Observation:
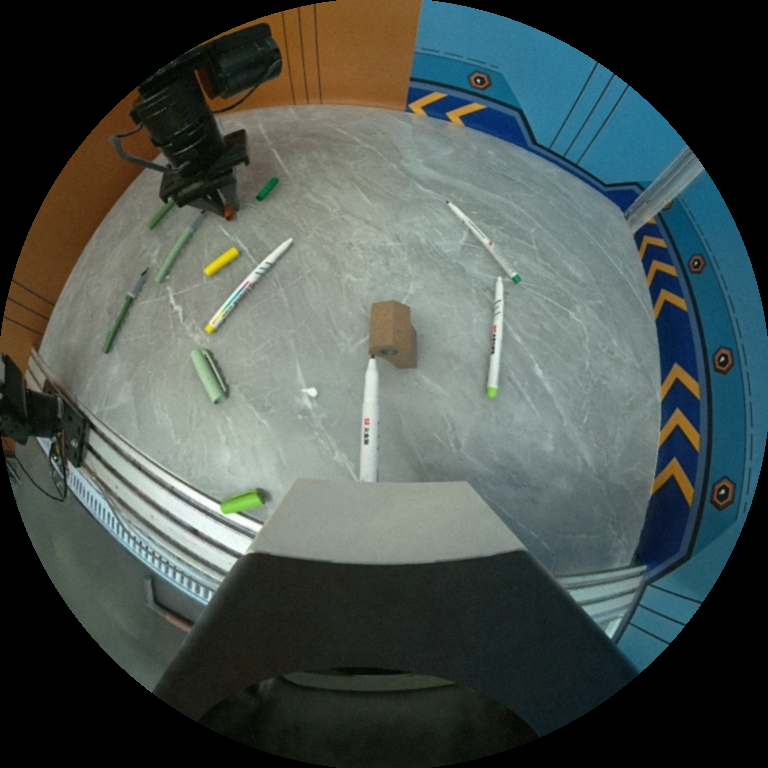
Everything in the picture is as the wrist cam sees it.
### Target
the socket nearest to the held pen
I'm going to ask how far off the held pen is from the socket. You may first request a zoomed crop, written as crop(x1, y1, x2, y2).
crop(320, 310, 420, 410)
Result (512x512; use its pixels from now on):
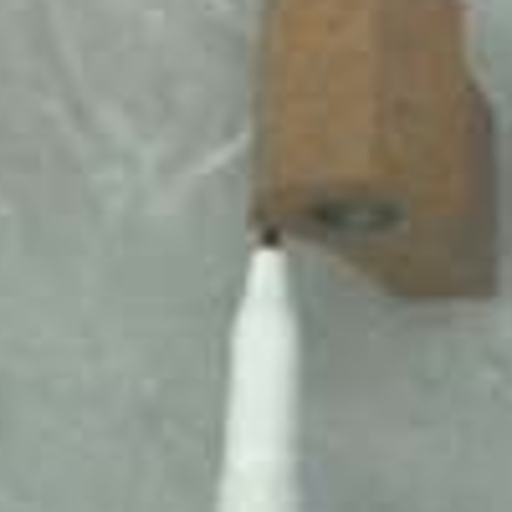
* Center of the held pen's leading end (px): (270, 228)
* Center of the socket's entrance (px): (352, 216)
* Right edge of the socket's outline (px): (394, 217)
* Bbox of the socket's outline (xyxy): [310, 202, 394, 229]
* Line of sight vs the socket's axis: 71°
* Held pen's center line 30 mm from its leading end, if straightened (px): (262, 468)
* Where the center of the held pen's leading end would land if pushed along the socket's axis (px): (272, 180)
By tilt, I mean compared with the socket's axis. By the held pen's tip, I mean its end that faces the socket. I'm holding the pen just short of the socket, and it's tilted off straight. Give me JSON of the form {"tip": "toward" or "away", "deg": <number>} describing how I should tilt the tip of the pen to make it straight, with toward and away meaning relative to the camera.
{"tip": "toward", "deg": 11}
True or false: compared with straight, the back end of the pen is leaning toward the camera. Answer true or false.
true
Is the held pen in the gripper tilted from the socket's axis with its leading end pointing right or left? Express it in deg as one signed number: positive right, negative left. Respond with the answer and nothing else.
0
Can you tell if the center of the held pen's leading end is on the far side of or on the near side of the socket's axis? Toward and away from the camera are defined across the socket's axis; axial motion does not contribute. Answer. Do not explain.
Near side
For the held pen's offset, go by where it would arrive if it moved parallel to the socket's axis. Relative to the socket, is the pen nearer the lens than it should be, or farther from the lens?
Nearer
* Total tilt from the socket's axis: 11°
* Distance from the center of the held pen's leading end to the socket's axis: 17 mm
